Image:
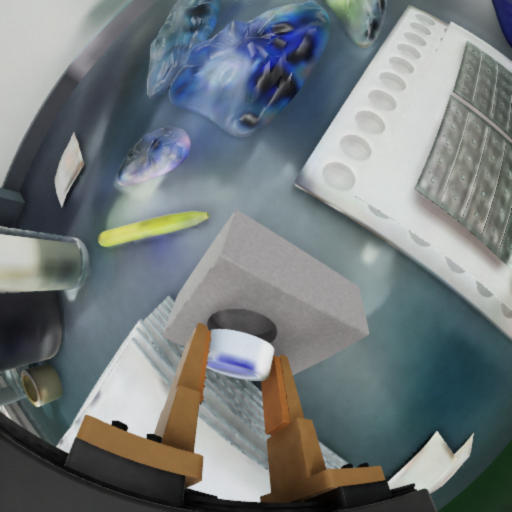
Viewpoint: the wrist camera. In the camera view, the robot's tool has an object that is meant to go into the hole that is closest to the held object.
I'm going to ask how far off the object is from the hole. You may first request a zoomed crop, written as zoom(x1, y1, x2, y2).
zoom(170, 280, 300, 410)
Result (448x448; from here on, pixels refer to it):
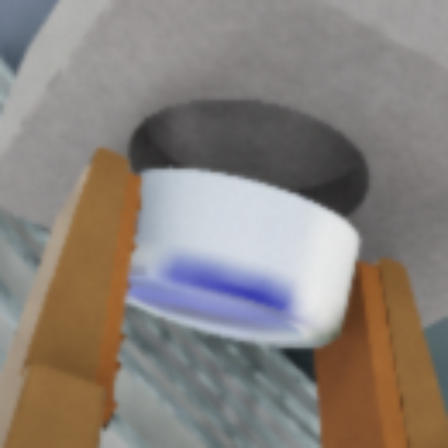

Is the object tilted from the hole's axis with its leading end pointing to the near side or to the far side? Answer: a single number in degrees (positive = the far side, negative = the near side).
-13

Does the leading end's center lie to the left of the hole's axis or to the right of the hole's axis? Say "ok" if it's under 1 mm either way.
ok

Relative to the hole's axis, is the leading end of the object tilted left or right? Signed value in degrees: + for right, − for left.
5

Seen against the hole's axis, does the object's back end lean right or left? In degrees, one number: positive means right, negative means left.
-5
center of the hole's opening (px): (247, 174)
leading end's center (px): (241, 219)
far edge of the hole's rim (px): (238, 232)
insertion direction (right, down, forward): [0.10, -0.63, 0.77]
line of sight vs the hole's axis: 57°
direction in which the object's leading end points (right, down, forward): [0.22, -0.77, 0.60]
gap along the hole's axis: 6.9 mm
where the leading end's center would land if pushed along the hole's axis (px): (248, 176)
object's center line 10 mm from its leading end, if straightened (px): (230, 286)
